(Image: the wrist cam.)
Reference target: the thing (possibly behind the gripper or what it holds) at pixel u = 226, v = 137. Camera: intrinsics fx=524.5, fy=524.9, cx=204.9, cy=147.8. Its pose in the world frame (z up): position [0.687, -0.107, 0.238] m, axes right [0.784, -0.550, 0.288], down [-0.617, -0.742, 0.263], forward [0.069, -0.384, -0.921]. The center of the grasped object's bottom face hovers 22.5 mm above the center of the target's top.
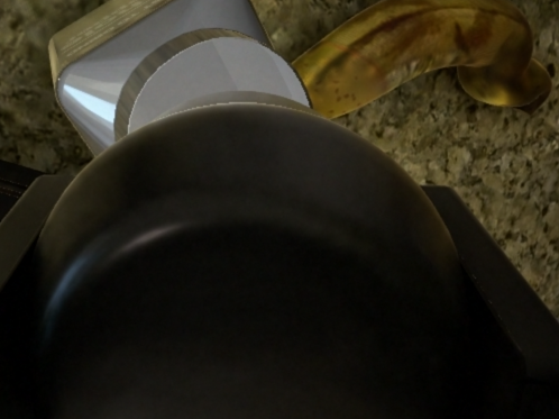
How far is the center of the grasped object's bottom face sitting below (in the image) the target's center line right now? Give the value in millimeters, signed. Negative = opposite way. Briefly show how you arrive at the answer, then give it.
Leading end at (239, 223), target at (226, 137)
Gap along the axis ≈ 22.5 mm
Pushed straight on, it lands at (203, 182)
Its miss has a component of 42.3 px toward the bottom of the picture
Scale that way ≈ 4.49 px/mm
Offset = 42.3 / 4.49 = 9.4 mm
=> +9.4
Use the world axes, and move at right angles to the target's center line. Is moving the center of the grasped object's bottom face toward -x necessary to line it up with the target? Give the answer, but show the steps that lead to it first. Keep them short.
Move to the right ≈ 5.1 mm, along [0.82, -0.57, 0.00]
Move toward the bottom of the picture ≈ -9.4 mm, along [-0.57, -0.82, 0.00]
x: 5.1 × 0.82 + -9.4 × -0.57 = 9.5 mm
=> No
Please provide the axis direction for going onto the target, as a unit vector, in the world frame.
[0.00, 0.00, -1.00]
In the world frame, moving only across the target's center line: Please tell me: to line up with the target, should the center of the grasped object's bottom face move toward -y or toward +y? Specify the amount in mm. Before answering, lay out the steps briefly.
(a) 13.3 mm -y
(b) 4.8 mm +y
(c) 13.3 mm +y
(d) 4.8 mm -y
Move to the right ≈ 5.1 mm, along [0.82, -0.57, 0.00]
Move toward the bottom of the picture ≈ -9.4 mm, along [-0.57, -0.82, 0.00]
y: 5.1 × -0.57 + -9.4 × -0.82 = 4.8 mm
=> b
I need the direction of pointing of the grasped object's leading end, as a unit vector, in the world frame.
[0.28, -0.20, -0.94]
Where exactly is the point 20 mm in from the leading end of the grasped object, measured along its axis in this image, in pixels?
(239, 283)
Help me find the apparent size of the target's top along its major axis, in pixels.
200
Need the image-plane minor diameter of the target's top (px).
181
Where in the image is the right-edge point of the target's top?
(316, 130)
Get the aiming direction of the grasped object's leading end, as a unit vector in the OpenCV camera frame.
[0.06, -0.28, 0.96]
